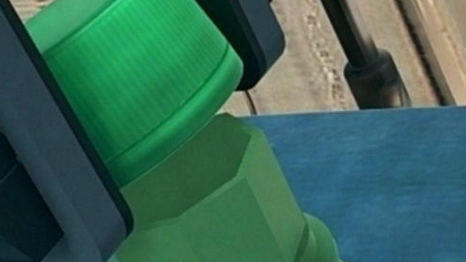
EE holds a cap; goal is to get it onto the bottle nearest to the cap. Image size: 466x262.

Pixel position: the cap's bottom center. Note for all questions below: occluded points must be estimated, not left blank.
[143, 134]
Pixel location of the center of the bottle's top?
[169, 172]
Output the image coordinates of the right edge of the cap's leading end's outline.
[242, 61]
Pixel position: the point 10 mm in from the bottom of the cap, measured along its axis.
[96, 71]
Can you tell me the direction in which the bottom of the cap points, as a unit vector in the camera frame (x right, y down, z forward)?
[0.56, 0.80, 0.22]
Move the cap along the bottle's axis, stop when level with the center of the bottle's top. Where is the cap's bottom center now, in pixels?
[157, 161]
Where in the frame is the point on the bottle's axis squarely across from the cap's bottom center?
[155, 145]
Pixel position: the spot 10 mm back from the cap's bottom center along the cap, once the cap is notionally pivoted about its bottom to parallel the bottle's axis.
[110, 68]
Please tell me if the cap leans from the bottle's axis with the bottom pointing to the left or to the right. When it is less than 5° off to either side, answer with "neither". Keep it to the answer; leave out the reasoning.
Right
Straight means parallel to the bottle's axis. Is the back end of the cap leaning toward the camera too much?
No
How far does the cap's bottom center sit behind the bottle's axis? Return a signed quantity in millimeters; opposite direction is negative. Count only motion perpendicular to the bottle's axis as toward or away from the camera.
4.1
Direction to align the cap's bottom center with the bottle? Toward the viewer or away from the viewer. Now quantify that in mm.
4.1 mm toward
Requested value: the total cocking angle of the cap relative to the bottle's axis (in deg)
14.2
